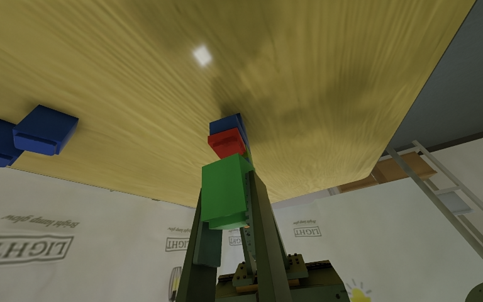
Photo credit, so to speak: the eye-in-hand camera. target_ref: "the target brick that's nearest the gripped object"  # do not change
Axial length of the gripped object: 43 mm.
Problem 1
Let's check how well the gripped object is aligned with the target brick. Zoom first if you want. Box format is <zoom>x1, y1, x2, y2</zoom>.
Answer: <zoom>120, 90, 300, 270</zoom>
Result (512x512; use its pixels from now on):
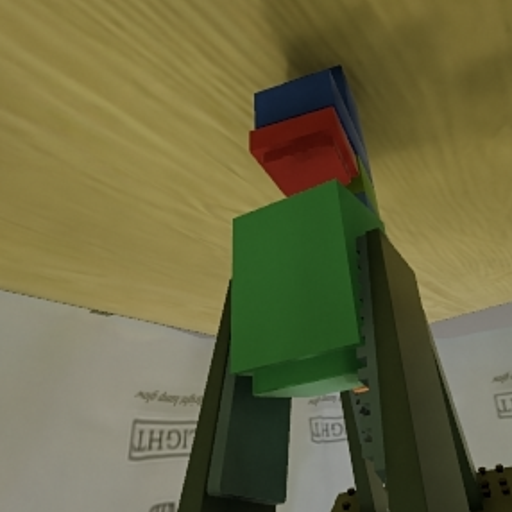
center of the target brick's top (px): (308, 174)
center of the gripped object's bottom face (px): (313, 220)
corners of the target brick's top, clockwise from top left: (258, 164), (332, 143), (353, 184), (288, 201)
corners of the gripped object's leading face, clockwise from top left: (232, 218), (336, 177), (384, 222), (295, 252)
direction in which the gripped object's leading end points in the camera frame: [-0.13, -0.83, 0.54]
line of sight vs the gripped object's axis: 63°
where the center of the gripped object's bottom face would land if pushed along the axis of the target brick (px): (305, 142)
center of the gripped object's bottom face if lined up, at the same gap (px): (316, 248)

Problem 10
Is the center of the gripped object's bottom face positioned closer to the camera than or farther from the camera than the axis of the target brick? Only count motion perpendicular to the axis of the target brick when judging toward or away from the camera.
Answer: closer

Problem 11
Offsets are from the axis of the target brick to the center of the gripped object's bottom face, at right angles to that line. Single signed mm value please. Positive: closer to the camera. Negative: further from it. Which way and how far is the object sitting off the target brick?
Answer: 19

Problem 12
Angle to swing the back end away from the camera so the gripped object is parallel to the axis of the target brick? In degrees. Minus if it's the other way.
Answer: -2

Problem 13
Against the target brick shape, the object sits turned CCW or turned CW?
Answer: CCW

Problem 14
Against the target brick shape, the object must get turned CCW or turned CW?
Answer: CW

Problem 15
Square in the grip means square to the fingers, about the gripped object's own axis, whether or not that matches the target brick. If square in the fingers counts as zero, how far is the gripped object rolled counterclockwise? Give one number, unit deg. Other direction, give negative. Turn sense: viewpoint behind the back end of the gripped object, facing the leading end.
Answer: 0
